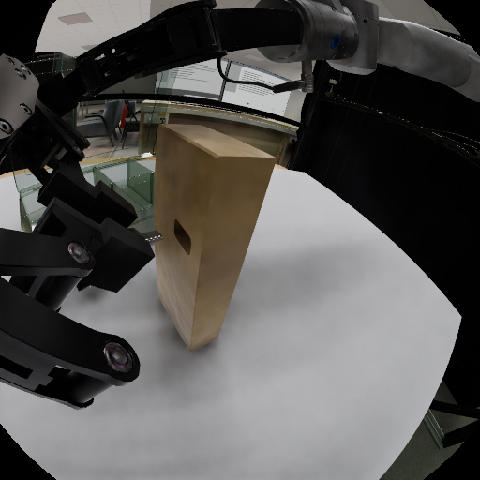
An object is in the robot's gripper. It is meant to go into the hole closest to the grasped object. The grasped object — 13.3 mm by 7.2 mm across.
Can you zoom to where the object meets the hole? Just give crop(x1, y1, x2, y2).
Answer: crop(120, 190, 220, 290)
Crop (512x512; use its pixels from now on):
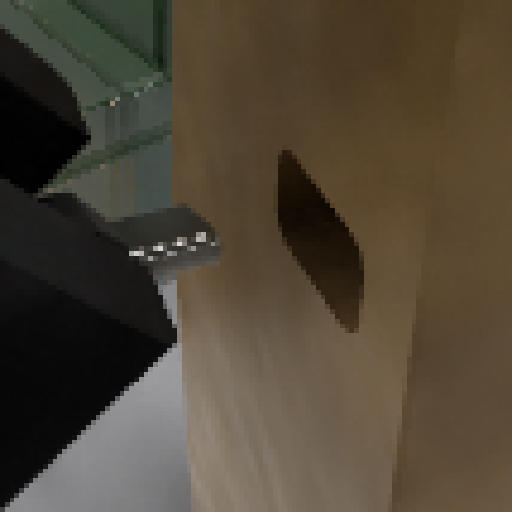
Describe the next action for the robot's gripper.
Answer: Twist the object 19 deg clockwise, as seen from its rear end. Shift the object 2.4 mm toward the bottom of the picture and 1.4 mm to the near side. Then slide it straight in.
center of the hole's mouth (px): [316, 238]
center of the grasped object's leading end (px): [203, 231]
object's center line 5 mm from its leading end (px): [136, 248]
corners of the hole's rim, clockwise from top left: [279, 135], [366, 252], [357, 347], [275, 227]
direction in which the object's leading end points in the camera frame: [0.77, -0.23, 0.59]
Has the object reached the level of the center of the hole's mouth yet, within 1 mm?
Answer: no
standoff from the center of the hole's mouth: 7.7 mm
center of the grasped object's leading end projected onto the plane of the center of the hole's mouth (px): [301, 208]
